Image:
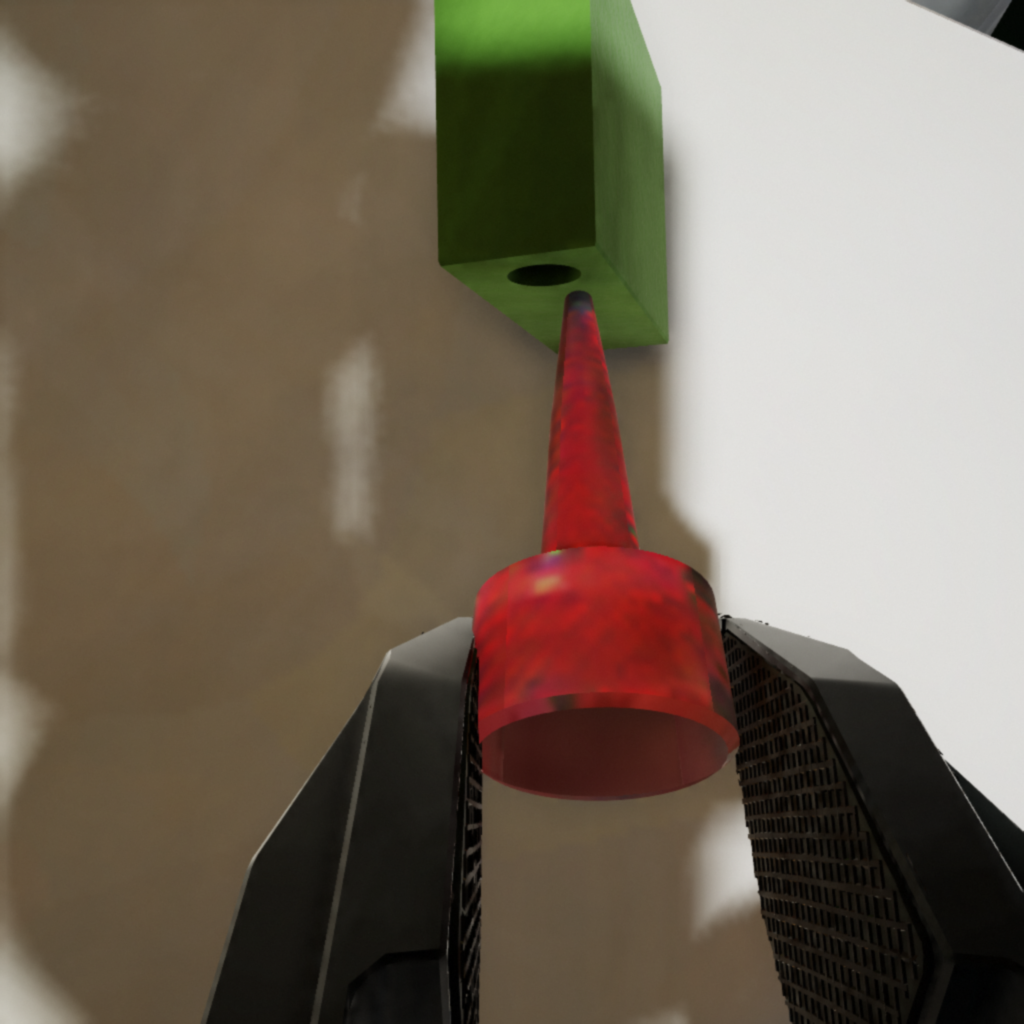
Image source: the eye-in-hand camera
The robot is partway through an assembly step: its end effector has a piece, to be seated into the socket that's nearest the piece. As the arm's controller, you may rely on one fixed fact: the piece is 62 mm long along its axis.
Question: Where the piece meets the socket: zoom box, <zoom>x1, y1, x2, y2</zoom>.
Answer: <zoom>420, 200, 740, 520</zoom>
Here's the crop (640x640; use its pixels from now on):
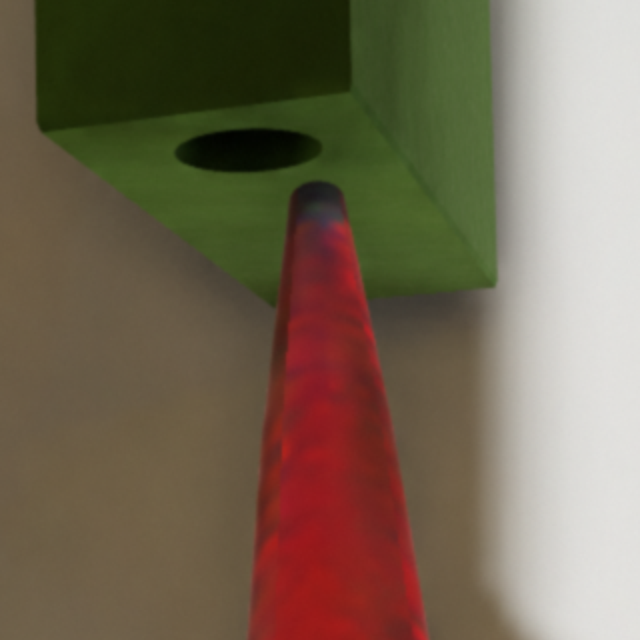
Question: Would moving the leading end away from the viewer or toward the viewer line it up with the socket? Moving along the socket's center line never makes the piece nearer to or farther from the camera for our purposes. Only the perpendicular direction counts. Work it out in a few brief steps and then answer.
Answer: Leading end at x=316, y=200, socket at x=248, y=151
Gap along the axis ≈ 2.8 mm
Pushed straight in, it lands at x=315, y=157
Its miss has a component of 8.7 px away from the viewer
Scale that way ≈ 4.7 px/mm
Offset = 8.7 / 4.7 = 1.9 mm
So: toward
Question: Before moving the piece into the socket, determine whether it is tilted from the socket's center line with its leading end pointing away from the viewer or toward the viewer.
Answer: away
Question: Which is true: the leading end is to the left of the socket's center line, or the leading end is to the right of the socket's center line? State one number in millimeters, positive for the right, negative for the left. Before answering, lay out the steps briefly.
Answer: Leading end at x=316, y=200, socket at x=248, y=151
Gap along the axis ≈ 2.8 mm
Pushed straight in, it lands at x=315, y=157
Its miss has a component of 66.7 px to the right
Scale that way ≈ 15.37 px/mm
Offset = 66.7 / 15.37 = 4.3 mm
So: +4.3
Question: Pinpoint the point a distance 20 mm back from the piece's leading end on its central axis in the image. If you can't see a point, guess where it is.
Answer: x=328, y=439
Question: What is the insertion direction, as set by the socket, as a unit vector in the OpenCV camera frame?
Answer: [-0.02, -1.00, 0.06]
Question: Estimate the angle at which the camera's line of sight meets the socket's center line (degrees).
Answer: 73
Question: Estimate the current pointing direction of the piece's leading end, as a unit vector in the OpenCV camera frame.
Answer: [0.00, -0.84, 0.54]
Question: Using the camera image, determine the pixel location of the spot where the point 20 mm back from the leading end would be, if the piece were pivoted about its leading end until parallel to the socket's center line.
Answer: x=323, y=503
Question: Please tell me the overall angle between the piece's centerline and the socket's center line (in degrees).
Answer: 30
